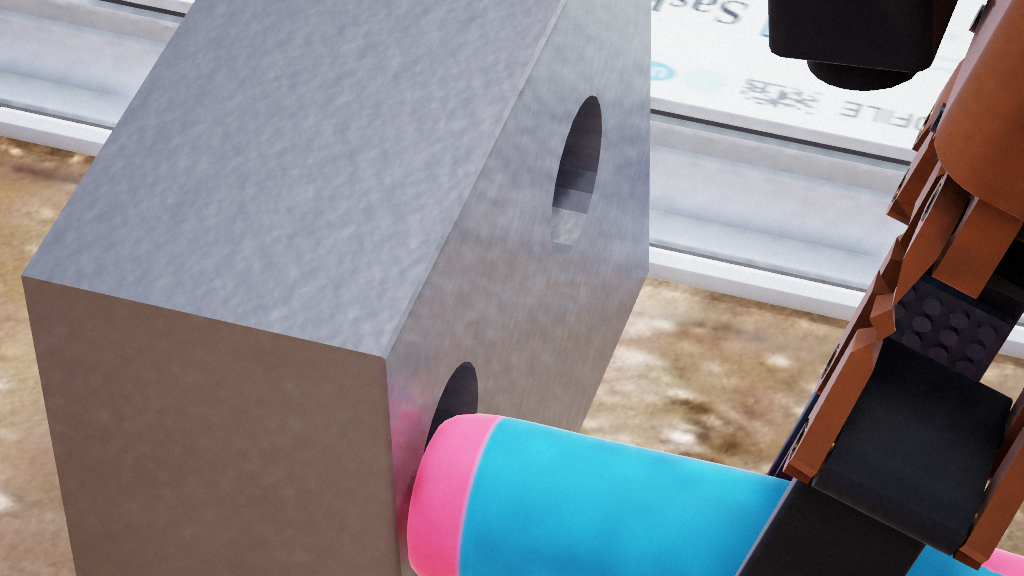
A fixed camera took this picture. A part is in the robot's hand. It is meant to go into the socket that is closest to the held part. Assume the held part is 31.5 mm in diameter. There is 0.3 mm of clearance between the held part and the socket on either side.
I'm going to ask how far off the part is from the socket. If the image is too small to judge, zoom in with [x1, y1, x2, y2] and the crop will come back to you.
[250, 106, 720, 576]
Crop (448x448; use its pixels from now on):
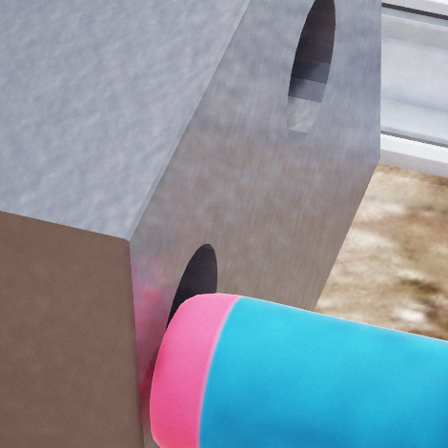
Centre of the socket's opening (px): (188, 329)
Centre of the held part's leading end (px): (169, 370)
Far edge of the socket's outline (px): (209, 334)
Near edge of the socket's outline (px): (167, 323)
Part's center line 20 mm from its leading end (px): (276, 393)
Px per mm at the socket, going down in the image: 5.4
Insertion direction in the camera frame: [-0.95, -0.21, 0.24]
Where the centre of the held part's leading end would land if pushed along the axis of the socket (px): (157, 367)
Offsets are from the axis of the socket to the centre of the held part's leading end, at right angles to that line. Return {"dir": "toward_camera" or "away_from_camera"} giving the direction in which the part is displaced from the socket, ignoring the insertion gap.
{"dir": "toward_camera"}
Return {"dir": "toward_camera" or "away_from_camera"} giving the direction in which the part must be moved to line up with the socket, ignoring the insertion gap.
{"dir": "away_from_camera"}
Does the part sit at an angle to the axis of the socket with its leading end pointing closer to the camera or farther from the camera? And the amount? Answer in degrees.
1° closer
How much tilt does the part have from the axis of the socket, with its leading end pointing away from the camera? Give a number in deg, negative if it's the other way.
-1
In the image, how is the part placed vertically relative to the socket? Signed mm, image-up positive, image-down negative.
-8 mm
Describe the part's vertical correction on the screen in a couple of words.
Move it up
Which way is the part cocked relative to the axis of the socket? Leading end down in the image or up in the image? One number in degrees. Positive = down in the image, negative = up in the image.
1
